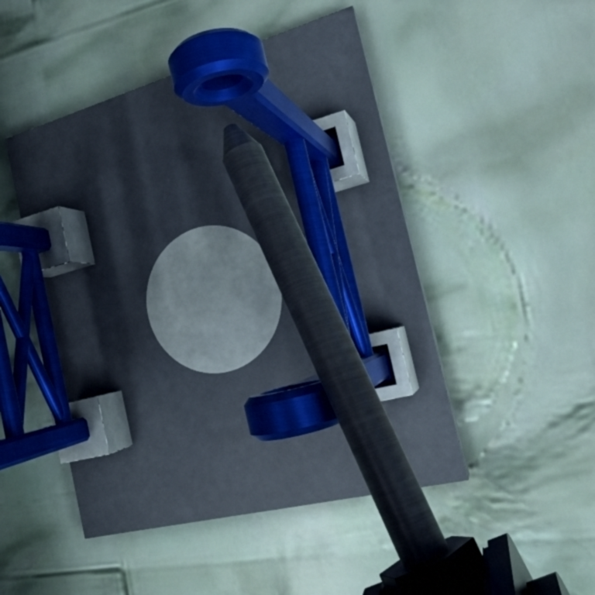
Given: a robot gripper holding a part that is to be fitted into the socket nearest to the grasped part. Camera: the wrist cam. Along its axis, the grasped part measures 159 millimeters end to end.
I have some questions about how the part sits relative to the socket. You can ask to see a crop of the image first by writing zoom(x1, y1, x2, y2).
zoom(120, 10, 370, 260)
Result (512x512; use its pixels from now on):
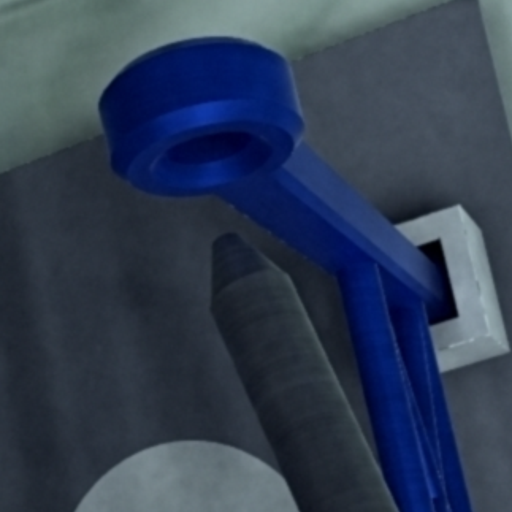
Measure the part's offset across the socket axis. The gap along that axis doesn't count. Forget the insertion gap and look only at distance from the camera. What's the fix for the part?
Move it away from the camera.
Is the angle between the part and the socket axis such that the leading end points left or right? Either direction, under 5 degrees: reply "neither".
Left
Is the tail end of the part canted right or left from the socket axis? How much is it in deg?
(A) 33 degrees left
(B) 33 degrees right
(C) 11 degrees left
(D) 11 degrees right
D
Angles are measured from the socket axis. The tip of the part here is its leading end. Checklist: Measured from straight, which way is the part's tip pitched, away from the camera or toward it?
The tip is pitched 10° away from the camera.
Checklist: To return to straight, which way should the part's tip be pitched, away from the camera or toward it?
The tip should be pitched 10° toward the camera.
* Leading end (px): (224, 240)
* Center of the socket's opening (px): (211, 161)
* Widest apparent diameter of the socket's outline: 116 px
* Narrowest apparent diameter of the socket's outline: 47 px
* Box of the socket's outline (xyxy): [153, 134, 267, 185]
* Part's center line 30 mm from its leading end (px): (309, 424)
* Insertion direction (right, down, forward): [-0.22, -0.97, 0.07]
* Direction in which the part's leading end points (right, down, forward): [-0.40, -0.89, 0.23]
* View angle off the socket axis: 67 degrees
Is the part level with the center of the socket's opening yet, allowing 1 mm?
No
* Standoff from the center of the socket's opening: 12 mm
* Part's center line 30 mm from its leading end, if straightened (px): (271, 447)
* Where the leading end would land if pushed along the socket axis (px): (206, 157)
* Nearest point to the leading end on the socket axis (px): (230, 243)
